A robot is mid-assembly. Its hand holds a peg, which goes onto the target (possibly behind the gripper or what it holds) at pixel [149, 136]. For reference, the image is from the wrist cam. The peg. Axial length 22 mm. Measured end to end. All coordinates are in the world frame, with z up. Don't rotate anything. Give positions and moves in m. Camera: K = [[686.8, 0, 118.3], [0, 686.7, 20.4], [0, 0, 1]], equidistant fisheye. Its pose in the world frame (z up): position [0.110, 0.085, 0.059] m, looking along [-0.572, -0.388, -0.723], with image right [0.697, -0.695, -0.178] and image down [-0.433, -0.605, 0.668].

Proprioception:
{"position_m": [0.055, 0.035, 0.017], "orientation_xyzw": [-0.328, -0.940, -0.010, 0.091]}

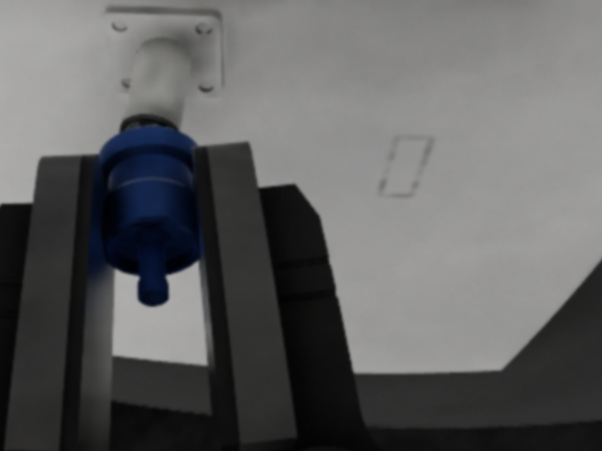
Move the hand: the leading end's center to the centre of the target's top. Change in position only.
[0.001, 0.002, -0.003]
